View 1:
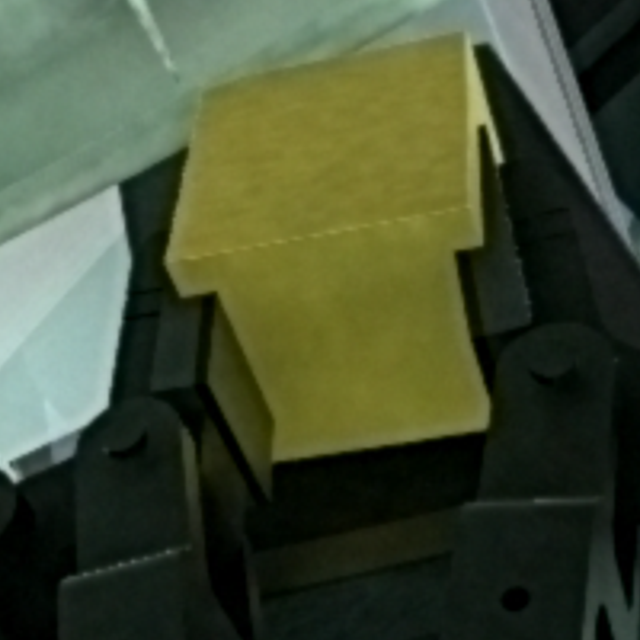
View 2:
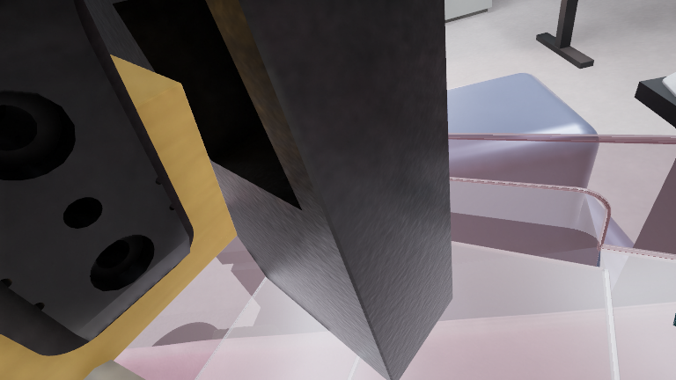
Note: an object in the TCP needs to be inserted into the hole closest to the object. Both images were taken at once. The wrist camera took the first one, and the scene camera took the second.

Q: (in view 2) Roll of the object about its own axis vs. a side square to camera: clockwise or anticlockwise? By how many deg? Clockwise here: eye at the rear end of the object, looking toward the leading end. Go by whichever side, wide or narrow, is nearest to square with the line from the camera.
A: 35.9° clockwise
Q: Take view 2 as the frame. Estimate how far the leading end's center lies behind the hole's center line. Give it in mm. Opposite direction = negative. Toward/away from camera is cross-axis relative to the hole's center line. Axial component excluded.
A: 7
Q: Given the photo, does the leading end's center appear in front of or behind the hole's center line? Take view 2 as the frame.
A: Behind
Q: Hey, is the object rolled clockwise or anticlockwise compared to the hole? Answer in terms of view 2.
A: Clockwise
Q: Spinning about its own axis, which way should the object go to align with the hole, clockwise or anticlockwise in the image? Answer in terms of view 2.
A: It should go anticlockwise.
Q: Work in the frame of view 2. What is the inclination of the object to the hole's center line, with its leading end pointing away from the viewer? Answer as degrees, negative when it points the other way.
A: 11.7
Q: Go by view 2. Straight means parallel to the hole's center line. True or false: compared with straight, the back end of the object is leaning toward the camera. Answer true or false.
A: true
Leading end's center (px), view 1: (398, 345)
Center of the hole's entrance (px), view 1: (358, 428)
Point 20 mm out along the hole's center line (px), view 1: (344, 312)
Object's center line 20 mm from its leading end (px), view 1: (358, 234)
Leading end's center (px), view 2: (148, 141)
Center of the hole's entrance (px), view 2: (207, 107)
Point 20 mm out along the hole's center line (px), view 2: (100, 169)
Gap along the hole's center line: 11 mm
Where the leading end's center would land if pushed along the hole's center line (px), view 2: (197, 113)
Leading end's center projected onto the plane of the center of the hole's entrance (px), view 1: (404, 406)
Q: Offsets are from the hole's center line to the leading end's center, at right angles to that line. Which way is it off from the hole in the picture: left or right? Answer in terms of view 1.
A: Right
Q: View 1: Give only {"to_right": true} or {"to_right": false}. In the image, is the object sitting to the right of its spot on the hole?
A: {"to_right": true}
